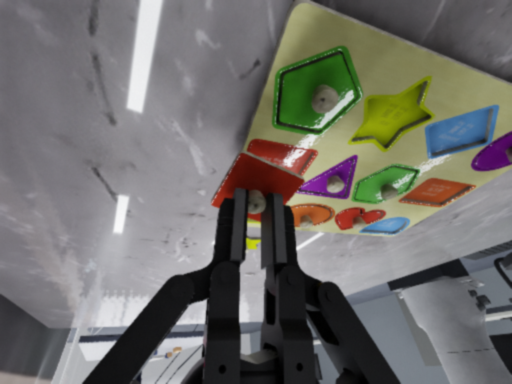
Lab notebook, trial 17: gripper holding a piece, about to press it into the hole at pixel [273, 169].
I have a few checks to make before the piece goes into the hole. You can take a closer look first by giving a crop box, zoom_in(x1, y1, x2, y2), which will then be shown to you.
zoom_in(140, 70, 380, 310)
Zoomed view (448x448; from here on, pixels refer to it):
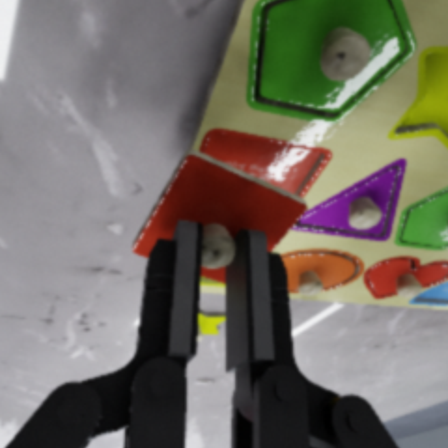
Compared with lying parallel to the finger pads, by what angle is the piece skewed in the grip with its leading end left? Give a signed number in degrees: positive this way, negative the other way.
-0.3
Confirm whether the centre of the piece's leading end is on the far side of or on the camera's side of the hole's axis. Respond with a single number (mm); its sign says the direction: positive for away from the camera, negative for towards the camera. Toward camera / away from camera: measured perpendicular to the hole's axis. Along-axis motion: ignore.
-16.2
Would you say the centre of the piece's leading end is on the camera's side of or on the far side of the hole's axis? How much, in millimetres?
16.2 mm to the camera's side
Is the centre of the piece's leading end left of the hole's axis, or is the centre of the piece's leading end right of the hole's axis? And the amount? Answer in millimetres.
13.4 mm left
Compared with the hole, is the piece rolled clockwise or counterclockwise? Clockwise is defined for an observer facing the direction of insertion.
clockwise
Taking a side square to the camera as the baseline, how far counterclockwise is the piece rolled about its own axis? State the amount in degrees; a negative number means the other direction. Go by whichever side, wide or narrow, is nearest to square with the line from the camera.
-33.5
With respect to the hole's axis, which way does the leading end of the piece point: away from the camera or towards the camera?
away
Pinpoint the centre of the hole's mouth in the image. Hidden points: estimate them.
[250, 185]
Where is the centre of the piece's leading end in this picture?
[216, 223]
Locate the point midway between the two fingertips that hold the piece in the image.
[215, 260]
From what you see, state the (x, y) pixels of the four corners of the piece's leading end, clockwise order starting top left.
[187, 145], [308, 200], [238, 281], [130, 245]
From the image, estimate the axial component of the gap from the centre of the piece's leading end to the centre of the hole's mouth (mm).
28.0
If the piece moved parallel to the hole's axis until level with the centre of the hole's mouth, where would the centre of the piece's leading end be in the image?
[210, 161]
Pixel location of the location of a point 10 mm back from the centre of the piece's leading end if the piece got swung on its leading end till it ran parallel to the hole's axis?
[219, 249]
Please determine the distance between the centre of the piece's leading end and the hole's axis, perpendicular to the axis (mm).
21.0
